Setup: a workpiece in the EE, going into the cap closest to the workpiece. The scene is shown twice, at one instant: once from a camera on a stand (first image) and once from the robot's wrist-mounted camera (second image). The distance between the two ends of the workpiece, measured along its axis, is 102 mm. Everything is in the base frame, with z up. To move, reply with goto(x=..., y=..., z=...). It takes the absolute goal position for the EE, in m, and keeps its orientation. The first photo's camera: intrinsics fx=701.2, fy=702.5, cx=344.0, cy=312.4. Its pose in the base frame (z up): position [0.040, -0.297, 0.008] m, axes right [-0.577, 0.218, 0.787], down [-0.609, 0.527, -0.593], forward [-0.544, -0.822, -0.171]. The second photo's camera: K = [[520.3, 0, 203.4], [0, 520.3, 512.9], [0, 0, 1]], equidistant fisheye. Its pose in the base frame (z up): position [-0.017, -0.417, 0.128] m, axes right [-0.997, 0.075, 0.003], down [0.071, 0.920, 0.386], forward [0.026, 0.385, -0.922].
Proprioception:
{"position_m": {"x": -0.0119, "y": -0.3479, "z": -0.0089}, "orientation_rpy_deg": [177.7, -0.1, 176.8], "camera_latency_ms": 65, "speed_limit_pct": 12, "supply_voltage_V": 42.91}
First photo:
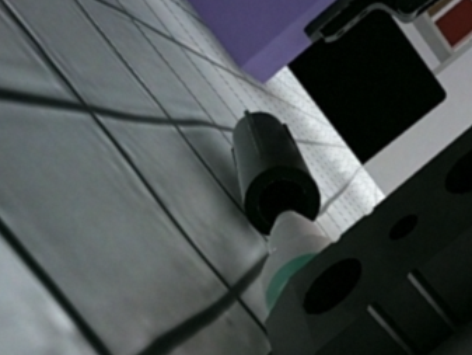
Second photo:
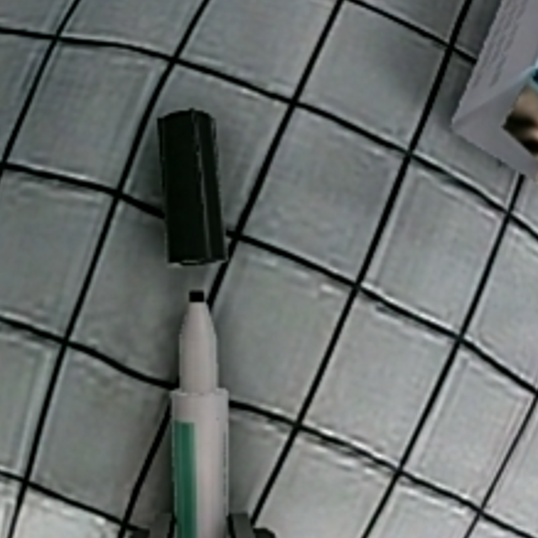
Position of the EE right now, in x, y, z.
{"x": -0.0119, "y": -0.3479, "z": -0.0089}
